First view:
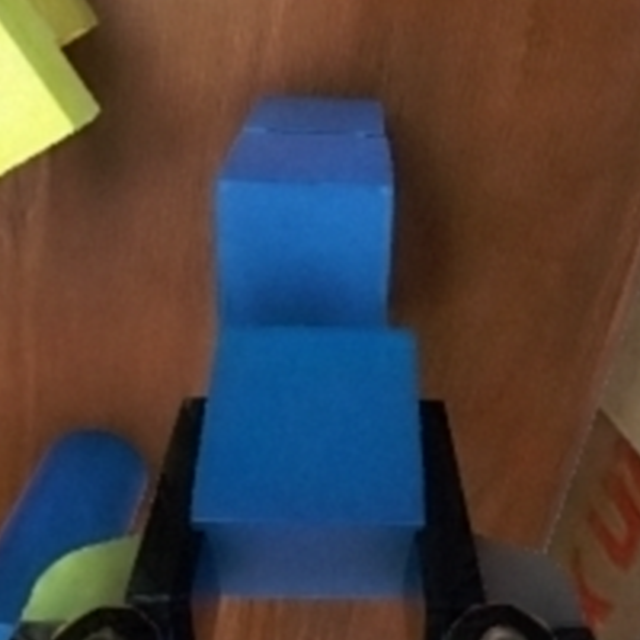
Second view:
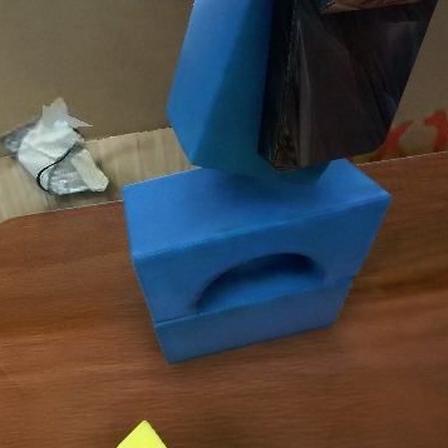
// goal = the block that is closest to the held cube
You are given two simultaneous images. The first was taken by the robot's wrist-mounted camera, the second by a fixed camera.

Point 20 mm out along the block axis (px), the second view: (240, 113)
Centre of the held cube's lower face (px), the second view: (232, 147)
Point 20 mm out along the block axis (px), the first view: (292, 415)
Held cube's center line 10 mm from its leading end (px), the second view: (251, 105)
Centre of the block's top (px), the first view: (301, 344)
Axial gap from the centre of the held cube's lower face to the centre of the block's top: 10.8 mm
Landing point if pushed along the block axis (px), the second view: (233, 183)
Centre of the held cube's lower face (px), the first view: (316, 377)
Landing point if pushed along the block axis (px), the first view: (319, 341)
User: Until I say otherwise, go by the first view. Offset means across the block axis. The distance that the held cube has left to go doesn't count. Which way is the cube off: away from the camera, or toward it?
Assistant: toward
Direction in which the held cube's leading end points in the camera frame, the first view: [-0.01, -0.72, 0.69]
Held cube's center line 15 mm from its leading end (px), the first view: (313, 467)
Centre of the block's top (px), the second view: (240, 189)
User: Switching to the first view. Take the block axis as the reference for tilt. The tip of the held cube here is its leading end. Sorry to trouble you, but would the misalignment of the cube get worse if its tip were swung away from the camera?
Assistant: No
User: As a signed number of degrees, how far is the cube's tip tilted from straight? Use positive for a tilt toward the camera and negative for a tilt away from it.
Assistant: +25°
